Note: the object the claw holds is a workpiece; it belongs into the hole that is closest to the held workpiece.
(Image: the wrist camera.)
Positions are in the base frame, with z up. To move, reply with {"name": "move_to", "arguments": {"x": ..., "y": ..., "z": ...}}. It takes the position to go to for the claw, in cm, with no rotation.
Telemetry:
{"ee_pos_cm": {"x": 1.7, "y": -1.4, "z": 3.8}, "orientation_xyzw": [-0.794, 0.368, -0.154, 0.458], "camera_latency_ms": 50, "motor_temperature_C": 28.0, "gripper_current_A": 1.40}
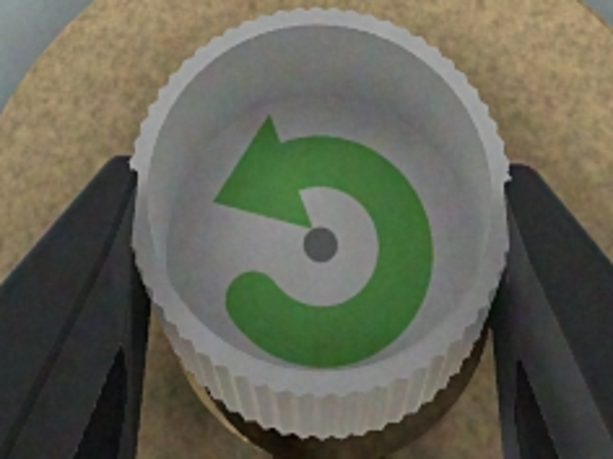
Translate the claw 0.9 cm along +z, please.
{"name": "move_to", "arguments": {"x": 1.7, "y": -1.4, "z": 4.7}}
